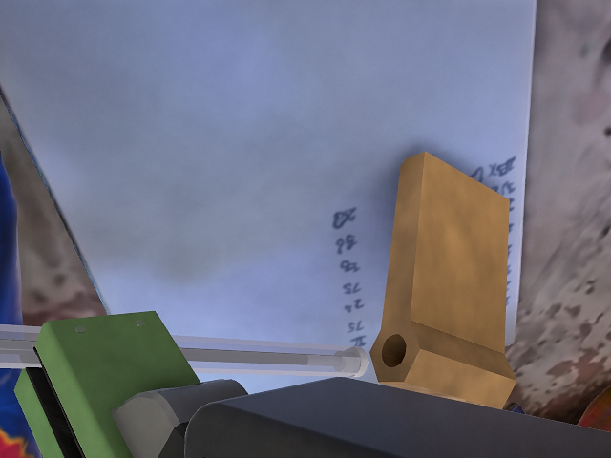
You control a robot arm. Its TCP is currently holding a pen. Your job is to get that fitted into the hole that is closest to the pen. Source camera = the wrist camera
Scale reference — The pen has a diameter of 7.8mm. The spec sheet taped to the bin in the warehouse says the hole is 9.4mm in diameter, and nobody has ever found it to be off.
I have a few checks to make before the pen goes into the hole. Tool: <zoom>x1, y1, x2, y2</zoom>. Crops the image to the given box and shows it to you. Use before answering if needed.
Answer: <zoom>260, 248, 470, 458</zoom>
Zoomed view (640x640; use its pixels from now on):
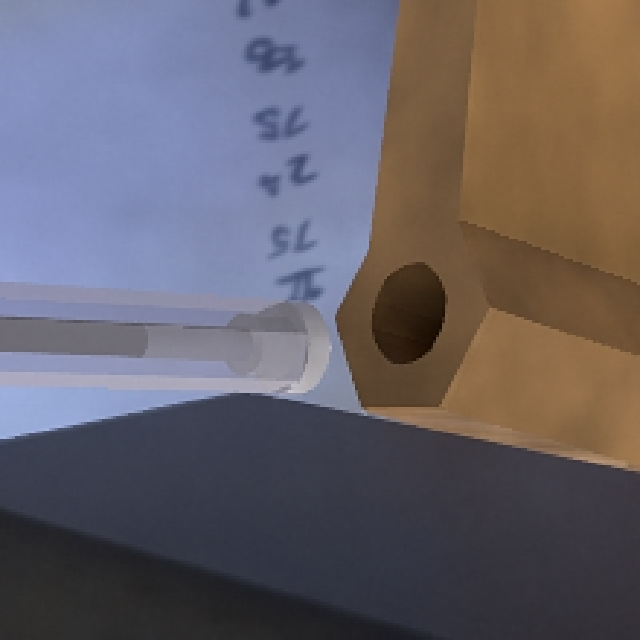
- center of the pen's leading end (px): (304, 347)
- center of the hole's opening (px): (408, 313)
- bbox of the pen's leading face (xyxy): [274, 301, 336, 393]
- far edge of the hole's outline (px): (373, 303)
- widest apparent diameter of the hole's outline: 106 px
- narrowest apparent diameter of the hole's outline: 71 px
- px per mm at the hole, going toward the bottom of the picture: 10.9
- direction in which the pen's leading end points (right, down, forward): [0.79, 0.16, 0.59]
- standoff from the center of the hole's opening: 14.7 mm
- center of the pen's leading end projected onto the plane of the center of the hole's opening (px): (424, 381)

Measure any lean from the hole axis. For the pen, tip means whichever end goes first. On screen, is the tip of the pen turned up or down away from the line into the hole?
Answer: up

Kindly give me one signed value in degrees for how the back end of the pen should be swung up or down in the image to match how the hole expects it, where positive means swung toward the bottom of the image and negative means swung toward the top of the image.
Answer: -10°

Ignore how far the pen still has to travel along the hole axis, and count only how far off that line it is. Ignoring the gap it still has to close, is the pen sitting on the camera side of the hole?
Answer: Yes

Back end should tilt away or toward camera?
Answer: away

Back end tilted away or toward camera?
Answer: toward
